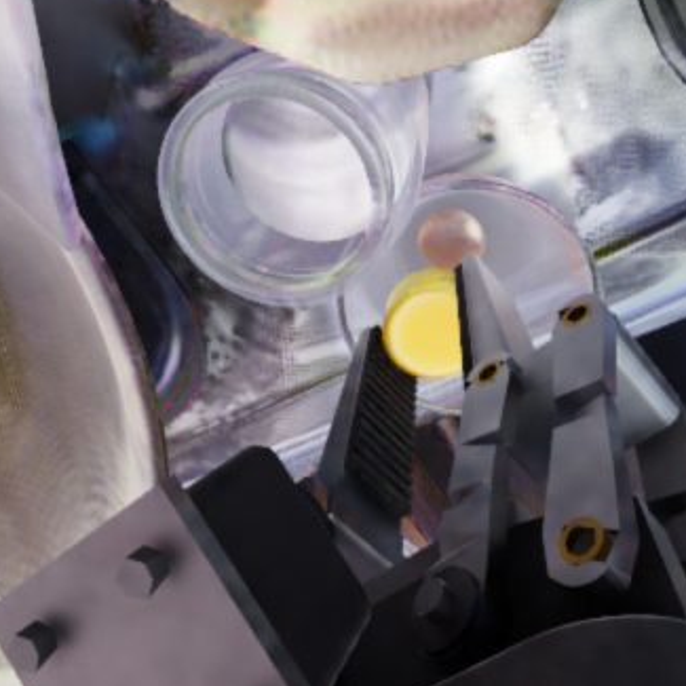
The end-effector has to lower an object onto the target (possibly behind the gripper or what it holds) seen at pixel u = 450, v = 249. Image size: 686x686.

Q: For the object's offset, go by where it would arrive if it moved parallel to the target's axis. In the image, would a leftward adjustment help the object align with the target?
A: No
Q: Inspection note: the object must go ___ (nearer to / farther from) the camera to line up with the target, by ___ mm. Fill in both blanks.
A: Nearer to, 9 mm
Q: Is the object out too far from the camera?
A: Yes
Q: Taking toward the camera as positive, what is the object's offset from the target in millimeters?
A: -9 mm
